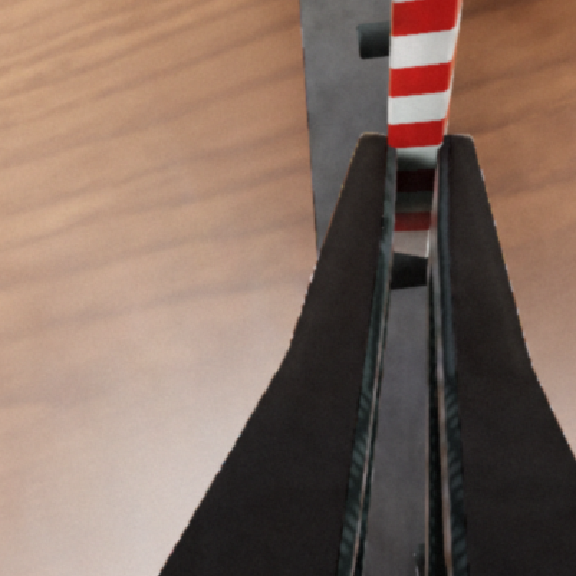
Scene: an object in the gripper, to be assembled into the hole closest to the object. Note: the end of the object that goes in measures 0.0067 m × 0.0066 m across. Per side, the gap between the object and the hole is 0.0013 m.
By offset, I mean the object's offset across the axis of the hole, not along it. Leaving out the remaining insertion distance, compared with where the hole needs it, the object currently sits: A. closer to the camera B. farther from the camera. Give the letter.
A

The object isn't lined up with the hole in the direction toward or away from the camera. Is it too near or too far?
Too near

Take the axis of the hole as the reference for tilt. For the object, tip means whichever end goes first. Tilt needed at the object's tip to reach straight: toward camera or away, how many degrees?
Toward, 6.1°

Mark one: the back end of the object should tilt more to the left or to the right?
left

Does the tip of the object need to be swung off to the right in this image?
Yes.

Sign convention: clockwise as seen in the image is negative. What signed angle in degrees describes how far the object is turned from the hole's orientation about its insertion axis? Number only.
-16.3

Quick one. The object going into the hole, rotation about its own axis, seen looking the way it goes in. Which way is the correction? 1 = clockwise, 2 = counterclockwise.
2

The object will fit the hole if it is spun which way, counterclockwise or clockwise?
counterclockwise

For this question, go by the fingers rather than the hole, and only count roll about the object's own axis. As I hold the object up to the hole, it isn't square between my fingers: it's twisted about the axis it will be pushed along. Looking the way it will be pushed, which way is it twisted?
Clockwise

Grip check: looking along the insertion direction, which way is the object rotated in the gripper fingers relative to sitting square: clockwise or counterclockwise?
Clockwise
